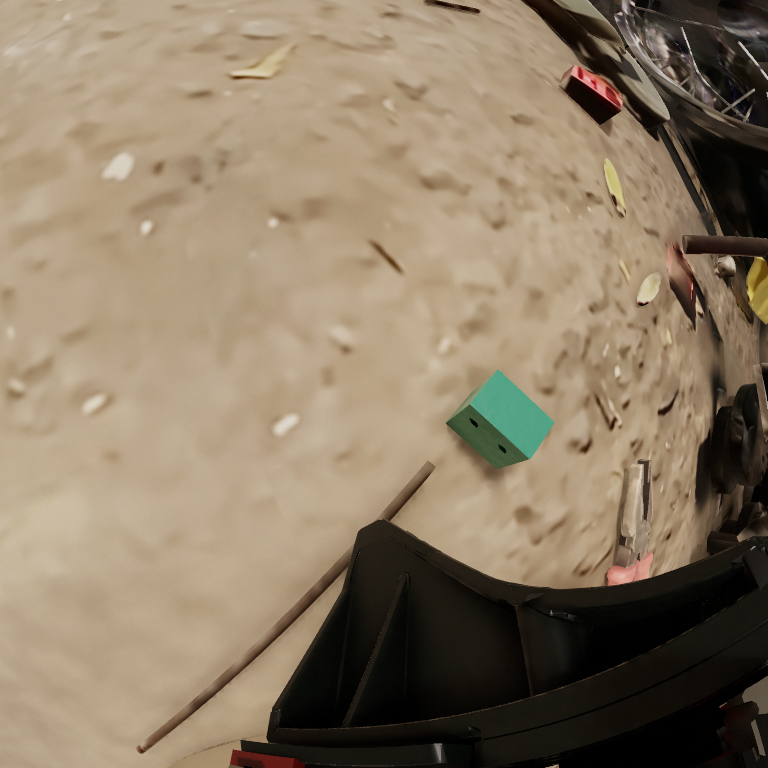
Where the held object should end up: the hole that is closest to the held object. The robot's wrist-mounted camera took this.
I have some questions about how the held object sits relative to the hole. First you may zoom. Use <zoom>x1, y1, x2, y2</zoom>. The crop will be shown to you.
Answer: <zoom>350, 390, 510, 550</zoom>
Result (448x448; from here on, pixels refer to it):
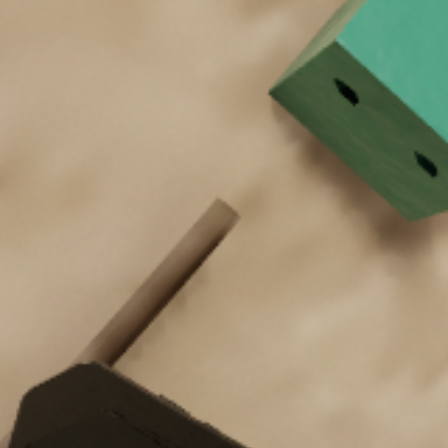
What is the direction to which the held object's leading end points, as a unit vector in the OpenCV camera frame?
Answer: [0.66, -0.70, 0.25]
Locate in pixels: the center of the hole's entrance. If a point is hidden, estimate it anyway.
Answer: [346, 91]
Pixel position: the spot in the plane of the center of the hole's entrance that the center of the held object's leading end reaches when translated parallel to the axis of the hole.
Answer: [336, 83]
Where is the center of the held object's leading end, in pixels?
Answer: [231, 209]
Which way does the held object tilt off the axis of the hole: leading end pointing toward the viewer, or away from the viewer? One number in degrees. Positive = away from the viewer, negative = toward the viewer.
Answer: -5
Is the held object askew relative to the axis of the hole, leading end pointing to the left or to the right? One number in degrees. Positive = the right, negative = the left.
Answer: 0
